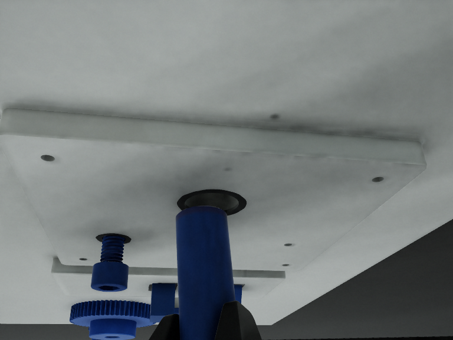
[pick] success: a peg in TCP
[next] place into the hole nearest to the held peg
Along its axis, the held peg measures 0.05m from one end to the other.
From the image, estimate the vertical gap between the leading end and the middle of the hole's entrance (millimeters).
4 mm

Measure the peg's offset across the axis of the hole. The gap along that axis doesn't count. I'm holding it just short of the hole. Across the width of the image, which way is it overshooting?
To the left.

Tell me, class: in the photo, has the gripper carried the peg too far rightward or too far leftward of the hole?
It has carried it too far leftward.

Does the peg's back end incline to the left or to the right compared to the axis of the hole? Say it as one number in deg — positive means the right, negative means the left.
3.3

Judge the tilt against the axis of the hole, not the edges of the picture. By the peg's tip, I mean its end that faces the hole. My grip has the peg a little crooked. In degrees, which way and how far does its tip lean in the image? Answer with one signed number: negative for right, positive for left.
3.3°

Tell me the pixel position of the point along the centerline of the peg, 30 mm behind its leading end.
[207, 314]

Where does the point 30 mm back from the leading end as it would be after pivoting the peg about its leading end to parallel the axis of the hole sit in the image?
[200, 315]

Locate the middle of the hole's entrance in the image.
[211, 204]

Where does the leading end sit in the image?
[201, 216]

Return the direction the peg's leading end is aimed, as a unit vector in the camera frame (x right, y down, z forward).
[-0.08, -0.86, 0.51]

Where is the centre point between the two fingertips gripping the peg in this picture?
[210, 310]

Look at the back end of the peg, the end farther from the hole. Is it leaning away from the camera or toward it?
Toward it

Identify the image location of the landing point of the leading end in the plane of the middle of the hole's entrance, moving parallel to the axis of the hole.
[201, 204]
